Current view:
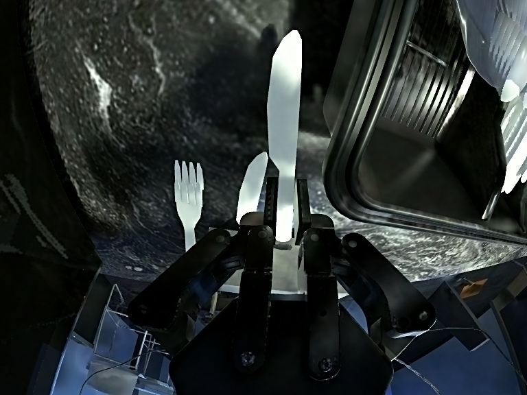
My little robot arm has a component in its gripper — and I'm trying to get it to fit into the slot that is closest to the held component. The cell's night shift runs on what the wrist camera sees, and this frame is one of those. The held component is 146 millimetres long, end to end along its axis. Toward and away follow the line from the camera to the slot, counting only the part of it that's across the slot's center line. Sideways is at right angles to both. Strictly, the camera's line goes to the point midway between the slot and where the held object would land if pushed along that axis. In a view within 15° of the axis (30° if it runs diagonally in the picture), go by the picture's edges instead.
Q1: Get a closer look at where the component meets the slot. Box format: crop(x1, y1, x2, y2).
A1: crop(230, 160, 330, 260)
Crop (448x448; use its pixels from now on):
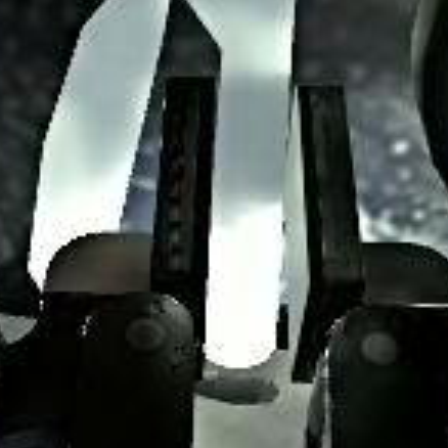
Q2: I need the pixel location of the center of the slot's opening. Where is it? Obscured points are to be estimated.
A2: (234, 389)
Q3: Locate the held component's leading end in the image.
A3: (237, 364)
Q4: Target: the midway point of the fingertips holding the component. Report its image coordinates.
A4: (250, 123)
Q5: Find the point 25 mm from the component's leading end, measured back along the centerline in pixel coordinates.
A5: (240, 271)
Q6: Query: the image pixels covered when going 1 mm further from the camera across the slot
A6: 4.9
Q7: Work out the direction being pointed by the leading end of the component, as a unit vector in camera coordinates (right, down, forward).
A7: [0.04, 0.73, 0.68]
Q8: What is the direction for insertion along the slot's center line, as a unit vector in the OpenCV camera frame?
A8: [-0.14, 0.54, 0.83]
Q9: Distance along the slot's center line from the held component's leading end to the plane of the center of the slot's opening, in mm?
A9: 10.7 mm
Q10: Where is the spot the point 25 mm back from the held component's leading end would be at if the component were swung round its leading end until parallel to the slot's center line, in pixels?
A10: (272, 303)
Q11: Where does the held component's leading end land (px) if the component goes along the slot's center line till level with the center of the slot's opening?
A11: (225, 386)
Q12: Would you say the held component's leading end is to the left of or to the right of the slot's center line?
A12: Left
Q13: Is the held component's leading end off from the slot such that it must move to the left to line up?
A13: No
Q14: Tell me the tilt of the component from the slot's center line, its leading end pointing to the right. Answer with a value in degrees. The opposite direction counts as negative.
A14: 16
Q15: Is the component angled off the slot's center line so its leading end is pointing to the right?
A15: Yes
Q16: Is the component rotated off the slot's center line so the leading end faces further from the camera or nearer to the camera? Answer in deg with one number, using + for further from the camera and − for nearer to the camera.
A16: -7
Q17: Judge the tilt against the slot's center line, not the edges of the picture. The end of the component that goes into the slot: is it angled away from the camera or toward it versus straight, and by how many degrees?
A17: Toward the camera, 7°
